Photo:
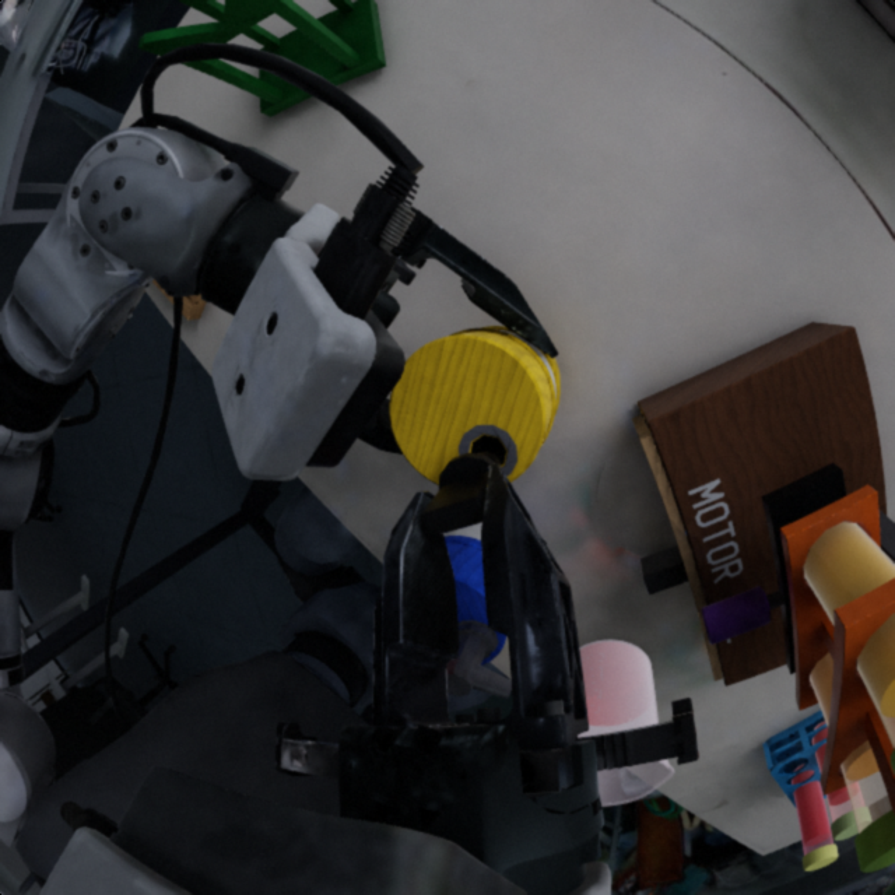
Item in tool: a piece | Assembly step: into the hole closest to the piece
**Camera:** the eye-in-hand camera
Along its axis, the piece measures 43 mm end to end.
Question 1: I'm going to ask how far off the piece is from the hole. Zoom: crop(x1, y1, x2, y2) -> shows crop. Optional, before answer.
crop(400, 360, 540, 500)
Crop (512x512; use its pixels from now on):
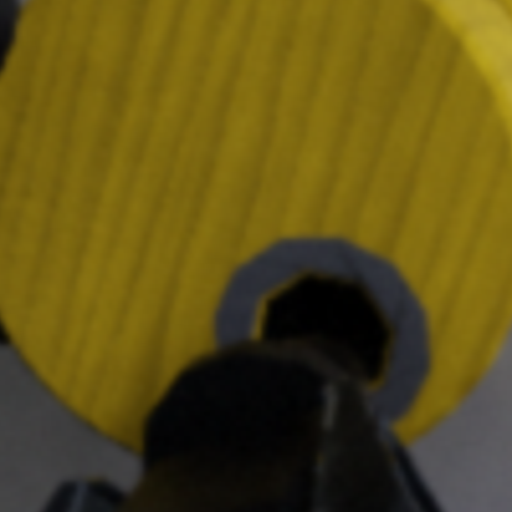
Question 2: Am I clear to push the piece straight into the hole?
Not yet. Shift the piece 0.004 m toward the top of the picture. Then push it straight in.
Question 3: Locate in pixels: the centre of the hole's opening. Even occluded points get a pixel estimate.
(321, 342)
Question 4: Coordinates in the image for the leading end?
(319, 380)
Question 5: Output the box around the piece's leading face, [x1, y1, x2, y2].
[269, 332, 370, 427]
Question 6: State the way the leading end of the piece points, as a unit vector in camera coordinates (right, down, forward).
[0.31, -0.32, 0.90]
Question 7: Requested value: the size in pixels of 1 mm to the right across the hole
9.8
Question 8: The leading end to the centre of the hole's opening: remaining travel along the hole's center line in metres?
0.001 m
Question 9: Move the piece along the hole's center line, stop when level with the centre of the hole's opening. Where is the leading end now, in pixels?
(322, 376)
